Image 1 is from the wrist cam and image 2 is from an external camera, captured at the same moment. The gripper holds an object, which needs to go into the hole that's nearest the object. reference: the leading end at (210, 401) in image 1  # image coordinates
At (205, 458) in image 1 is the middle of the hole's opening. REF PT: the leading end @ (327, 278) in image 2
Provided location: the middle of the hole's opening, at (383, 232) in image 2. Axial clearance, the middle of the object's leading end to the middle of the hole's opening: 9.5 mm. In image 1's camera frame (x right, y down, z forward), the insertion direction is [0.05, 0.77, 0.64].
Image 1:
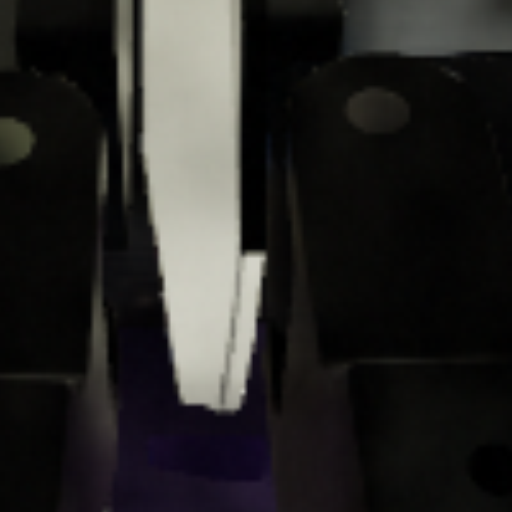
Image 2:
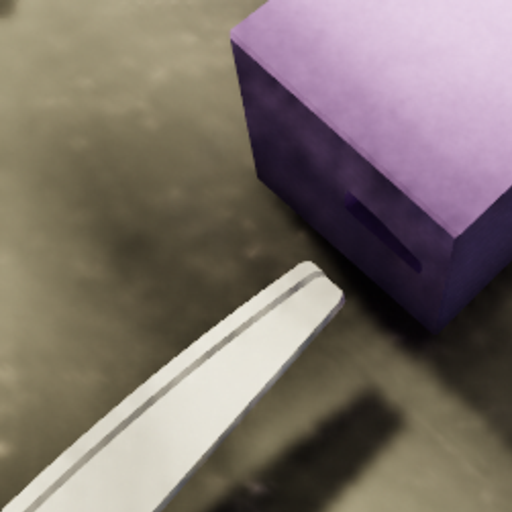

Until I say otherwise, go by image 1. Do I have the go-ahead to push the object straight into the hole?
Not yet. Swing the object's back end 4° to the near side, pivoting on its leading end. Then push it straight in.
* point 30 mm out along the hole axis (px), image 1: (202, 271)
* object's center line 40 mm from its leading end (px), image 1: (210, 103)
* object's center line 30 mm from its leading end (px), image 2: (143, 449)
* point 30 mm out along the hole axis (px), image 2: (207, 394)
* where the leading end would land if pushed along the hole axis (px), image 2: (379, 230)
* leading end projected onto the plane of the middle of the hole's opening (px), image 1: (211, 455)
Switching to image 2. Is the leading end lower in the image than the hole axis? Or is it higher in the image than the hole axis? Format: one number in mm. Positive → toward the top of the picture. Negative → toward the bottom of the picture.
0
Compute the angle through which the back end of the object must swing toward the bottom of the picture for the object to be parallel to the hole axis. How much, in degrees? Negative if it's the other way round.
0
